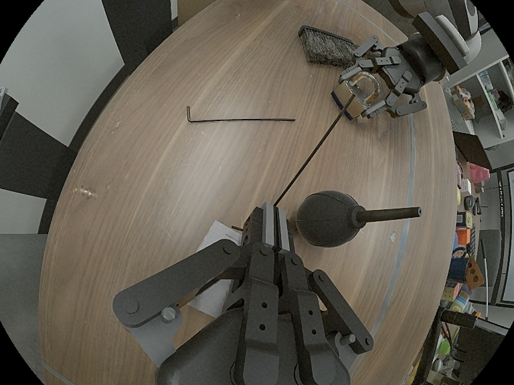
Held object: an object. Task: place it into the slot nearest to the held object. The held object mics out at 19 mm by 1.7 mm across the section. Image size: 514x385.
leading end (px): (242, 231)
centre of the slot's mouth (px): (236, 240)
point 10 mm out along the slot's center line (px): (243, 231)
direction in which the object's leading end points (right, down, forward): [-0.47, 0.71, 0.52]
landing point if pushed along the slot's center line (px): (237, 238)
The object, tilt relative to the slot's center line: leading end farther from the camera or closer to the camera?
farther
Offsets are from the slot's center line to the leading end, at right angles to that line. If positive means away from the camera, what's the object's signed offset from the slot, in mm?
+2.4 mm
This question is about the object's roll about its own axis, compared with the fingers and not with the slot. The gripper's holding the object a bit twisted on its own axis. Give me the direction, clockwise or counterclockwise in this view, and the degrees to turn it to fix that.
Clockwise, 8°
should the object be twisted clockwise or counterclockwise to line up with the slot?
clockwise
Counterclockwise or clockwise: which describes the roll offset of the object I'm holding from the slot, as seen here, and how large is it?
Counterclockwise, 16°.
